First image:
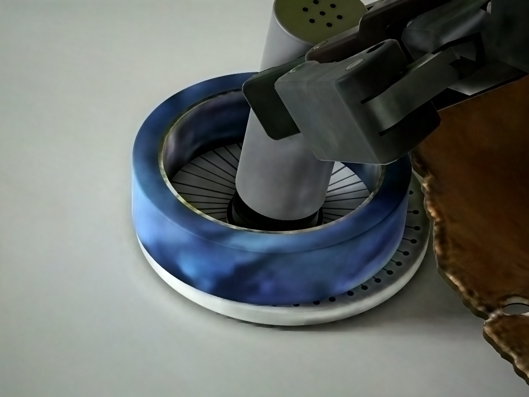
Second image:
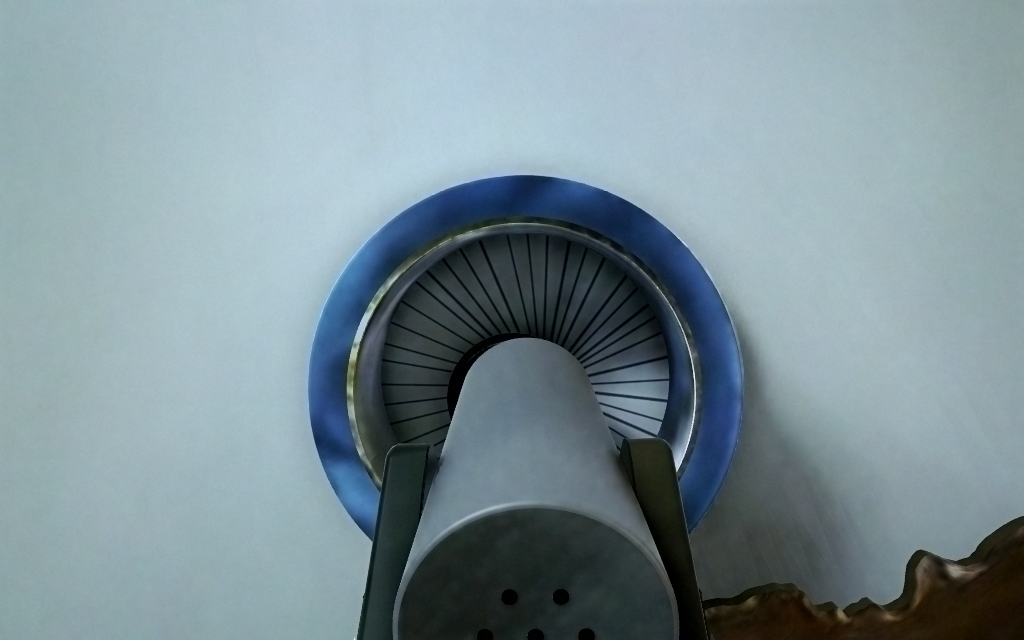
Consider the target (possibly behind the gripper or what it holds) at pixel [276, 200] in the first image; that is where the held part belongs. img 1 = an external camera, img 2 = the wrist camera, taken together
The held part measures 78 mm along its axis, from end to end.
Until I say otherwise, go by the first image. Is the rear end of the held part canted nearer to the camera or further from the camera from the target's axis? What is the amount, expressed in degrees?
3.7° nearer

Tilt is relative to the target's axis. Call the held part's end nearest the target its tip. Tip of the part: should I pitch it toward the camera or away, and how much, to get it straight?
Toward, 3.7°

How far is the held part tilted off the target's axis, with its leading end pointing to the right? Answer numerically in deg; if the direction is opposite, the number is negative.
-6.7

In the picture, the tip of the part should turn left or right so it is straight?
right

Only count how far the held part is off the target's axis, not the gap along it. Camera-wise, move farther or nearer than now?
Nearer
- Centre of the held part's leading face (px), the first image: (280, 186)
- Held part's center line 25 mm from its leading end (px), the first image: (293, 134)
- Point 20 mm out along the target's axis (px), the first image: (279, 155)
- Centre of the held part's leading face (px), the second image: (526, 402)
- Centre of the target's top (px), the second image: (512, 403)
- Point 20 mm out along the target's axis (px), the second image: (509, 422)
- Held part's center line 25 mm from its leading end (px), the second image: (528, 443)
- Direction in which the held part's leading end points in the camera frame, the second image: [0.01, -0.19, 0.98]
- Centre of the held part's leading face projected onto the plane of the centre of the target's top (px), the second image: (527, 399)
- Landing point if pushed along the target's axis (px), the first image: (280, 193)
